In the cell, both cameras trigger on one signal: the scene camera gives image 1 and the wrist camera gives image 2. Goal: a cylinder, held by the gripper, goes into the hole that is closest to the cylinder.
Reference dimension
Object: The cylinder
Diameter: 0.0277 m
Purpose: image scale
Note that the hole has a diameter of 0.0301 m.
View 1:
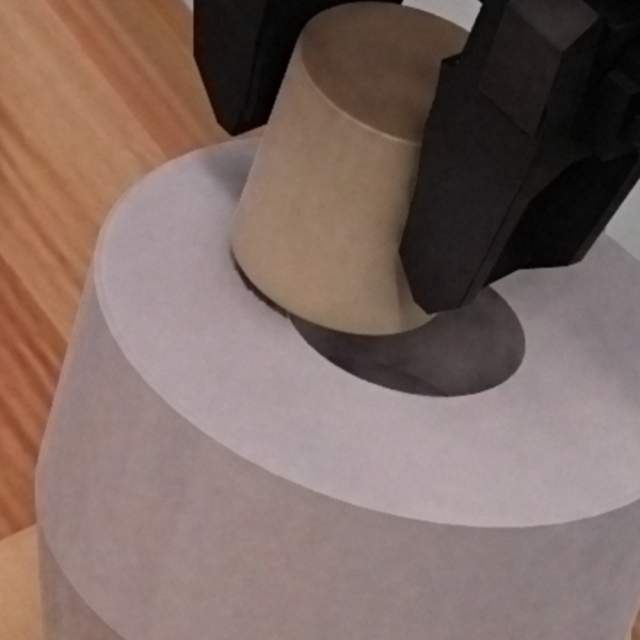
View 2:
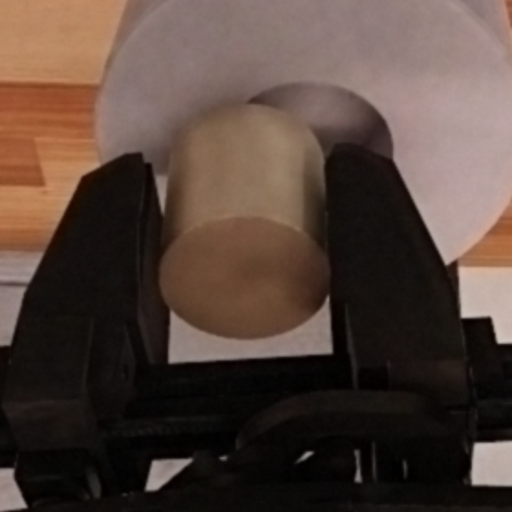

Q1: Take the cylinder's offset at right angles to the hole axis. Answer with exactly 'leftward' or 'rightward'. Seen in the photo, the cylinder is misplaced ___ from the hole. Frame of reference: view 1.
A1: leftward

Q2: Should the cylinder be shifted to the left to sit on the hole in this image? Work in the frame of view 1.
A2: No

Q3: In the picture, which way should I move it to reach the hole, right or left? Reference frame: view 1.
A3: right

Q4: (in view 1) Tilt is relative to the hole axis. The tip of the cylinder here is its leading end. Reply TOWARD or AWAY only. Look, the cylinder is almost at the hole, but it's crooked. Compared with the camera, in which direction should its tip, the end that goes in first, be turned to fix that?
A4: TOWARD

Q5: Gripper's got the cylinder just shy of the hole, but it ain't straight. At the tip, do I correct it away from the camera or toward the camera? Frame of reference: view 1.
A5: Toward

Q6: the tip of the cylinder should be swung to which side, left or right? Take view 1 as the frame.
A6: right

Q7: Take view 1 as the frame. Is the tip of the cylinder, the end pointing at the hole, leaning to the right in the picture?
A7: No

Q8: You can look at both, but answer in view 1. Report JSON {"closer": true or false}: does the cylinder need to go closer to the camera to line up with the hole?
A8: {"closer": true}

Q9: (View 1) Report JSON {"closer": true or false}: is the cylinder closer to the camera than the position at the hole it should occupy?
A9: {"closer": false}
